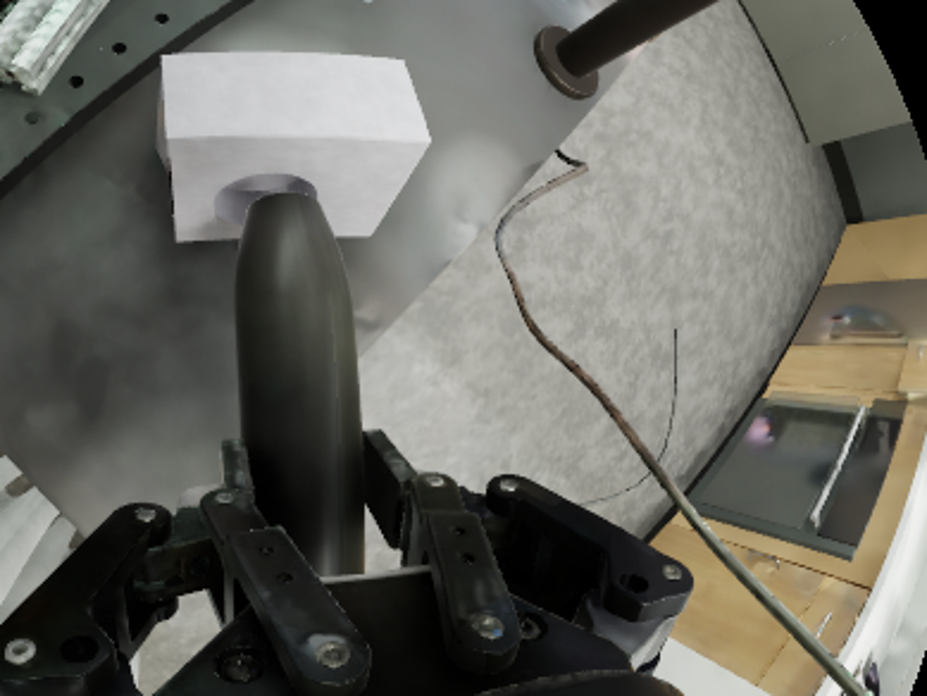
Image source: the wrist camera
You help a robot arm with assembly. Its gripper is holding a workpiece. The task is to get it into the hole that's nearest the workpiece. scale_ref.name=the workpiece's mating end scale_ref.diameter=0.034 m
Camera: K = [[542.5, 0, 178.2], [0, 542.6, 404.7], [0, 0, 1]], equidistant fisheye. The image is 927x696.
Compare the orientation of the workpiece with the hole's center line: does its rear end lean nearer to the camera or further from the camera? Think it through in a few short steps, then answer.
If it were straight, the workpiece would be seen about 61° from end-on
It's seen about 67° from end-on
Its rear end leans 67 - 61 = 6° further from the camera, so its leading end points nearer to the camera
Final answer: further
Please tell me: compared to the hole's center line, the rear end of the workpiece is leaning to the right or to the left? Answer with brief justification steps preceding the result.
Leading end at (283, 205)
50 mm back along its center line: (296, 350)
If it were straight, that would be at (301, 346)
The difference has a component of 5.4 px to the left
At about 3.15 px/mm, that's 5.4 / 3.15 = 1.7 mm
Its rear end leans asin(1.7 / 50) = 2° that way, so its leading end points to the right
Final answer: left
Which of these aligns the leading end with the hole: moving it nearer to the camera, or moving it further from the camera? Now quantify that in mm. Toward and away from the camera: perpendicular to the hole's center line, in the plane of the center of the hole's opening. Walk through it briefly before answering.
Leading end at (283, 205), hole at (265, 202)
Gap along the axis ≈ 4.1 mm
Pushed straight in, it lands at (281, 194)
Its miss has a component of 5.2 px nearer to the camera
Scale that way ≈ 1.43 px/mm
Offset = 5.2 / 1.43 = 3.6 mm
Final answer: further, 3.6 mm
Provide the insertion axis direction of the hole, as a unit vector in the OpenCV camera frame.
[-0.05, -0.99, 0.16]
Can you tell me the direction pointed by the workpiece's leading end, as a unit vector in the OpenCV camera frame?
[-0.04, -1.00, 0.05]
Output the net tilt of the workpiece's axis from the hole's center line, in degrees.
6°
